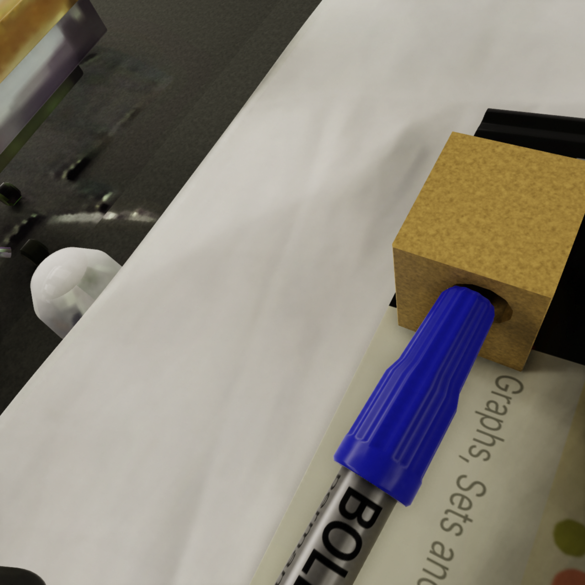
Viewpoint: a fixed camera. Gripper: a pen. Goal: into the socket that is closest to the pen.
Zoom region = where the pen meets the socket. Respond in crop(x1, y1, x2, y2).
crop(265, 160, 585, 480)
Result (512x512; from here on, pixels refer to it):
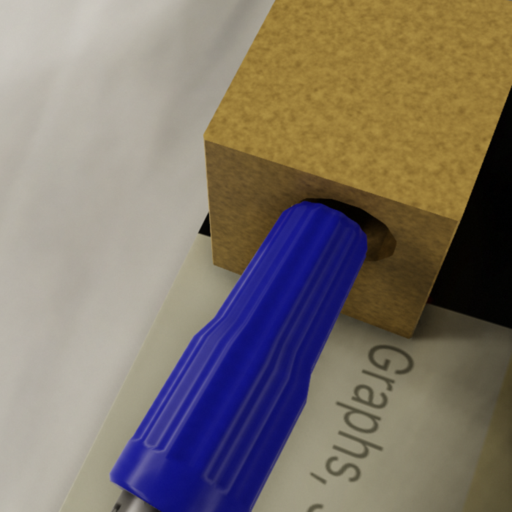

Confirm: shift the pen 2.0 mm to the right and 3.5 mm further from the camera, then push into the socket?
No. Swing the pen's rear end 4.6° to the right and 6.2° nearer to the camera, pivoting on its leading end. Then make that move, and push it straight in.
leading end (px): (329, 223)
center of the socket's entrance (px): (341, 230)
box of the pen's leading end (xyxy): [290, 197, 371, 248]
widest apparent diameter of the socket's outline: 113 px
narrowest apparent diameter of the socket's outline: 51 px
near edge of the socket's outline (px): (353, 205)
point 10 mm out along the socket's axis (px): (318, 283)
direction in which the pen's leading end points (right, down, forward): [0.53, -0.81, 0.24]
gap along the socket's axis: 1.6 mm
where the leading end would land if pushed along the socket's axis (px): (333, 215)
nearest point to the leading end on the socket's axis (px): (337, 238)
